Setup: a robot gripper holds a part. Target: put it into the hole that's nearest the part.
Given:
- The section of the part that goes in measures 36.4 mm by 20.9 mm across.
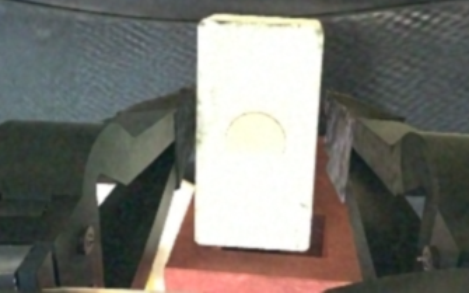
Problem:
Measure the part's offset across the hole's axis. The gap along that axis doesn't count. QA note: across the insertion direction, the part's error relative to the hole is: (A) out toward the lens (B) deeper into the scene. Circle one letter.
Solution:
A
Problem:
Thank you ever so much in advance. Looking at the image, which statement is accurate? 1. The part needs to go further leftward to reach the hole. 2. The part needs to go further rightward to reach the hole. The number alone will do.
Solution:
2
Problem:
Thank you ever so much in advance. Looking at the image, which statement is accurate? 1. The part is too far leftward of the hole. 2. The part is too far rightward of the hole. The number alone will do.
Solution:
1
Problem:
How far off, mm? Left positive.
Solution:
5.7 mm
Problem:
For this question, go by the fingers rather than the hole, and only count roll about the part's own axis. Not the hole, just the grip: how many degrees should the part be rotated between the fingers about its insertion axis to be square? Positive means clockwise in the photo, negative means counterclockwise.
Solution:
-4°
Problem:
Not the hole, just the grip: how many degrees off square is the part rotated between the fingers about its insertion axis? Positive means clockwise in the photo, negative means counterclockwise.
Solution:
4°
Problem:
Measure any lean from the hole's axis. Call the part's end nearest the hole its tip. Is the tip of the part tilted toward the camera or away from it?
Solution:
toward
